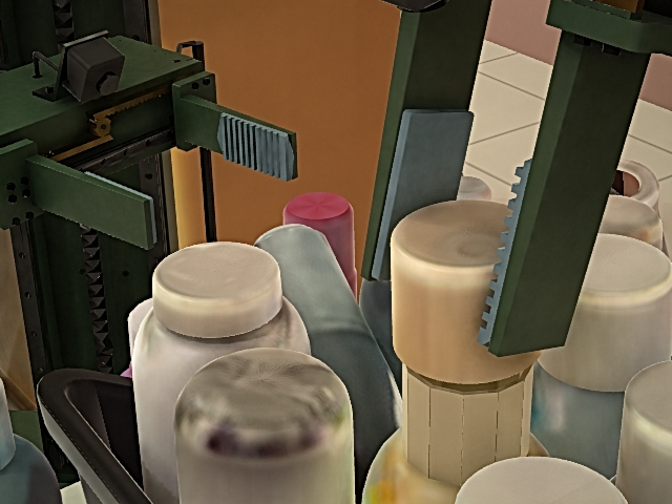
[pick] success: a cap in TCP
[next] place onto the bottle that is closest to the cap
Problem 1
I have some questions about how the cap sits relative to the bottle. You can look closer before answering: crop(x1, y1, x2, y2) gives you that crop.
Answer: crop(360, 190, 610, 440)
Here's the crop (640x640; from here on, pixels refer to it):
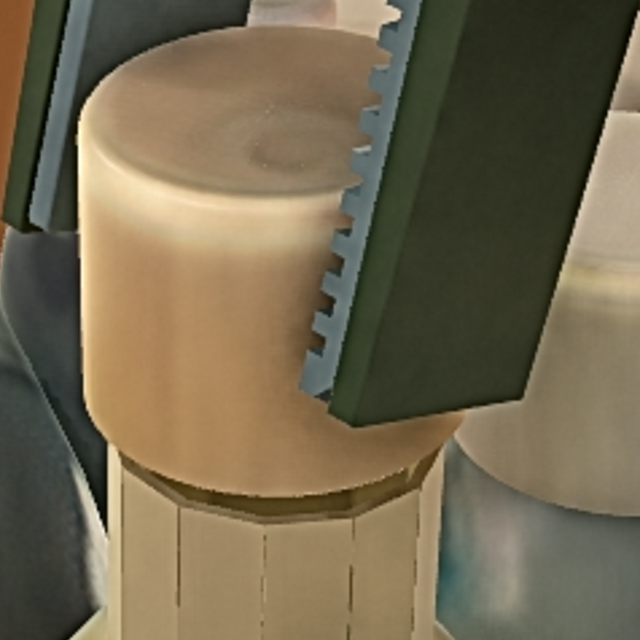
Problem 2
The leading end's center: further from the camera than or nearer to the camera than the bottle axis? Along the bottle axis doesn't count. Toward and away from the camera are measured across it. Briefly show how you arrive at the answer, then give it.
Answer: Leading end at (277, 386), bottle at (276, 430)
Gap along the axis ≈ 3.2 mm
Pushed straight on, it lands at (276, 412)
Its miss has a component of 17.7 px further from the camera
Scale that way ≈ 5.29 px/mm
Offset = 17.7 / 5.29 = 3.3 mm
So: Further
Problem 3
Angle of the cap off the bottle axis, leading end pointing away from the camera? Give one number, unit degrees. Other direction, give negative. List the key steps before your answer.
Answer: If it were straight, the cap would be seen about 58° from end-on
It's seen about 56° from end-on
Its top leans 58 - 56 = 2° nearer to the camera, so its leading end points further from the camera
So: 2
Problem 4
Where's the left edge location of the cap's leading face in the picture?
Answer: (83, 385)
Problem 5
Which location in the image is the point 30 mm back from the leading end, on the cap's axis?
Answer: (272, 129)
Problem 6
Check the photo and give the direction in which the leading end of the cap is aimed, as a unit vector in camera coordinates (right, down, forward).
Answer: [0.07, 0.87, 0.49]
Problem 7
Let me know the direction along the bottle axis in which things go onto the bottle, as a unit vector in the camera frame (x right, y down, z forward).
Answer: [0.02, 0.88, 0.47]
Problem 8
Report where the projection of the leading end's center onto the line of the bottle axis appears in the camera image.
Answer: (277, 403)
